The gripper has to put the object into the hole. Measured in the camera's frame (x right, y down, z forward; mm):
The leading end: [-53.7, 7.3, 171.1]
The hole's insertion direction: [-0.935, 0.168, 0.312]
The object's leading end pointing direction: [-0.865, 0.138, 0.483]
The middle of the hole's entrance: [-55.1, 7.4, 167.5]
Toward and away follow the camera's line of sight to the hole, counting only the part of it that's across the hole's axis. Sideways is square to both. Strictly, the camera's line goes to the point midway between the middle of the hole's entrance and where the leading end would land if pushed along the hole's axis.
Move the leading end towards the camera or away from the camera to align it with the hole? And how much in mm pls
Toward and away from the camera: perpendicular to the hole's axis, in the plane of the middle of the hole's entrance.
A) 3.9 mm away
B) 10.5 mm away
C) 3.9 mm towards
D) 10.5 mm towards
C

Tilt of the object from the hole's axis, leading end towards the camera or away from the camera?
Away

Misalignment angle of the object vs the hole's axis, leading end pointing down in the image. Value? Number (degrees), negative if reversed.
-1
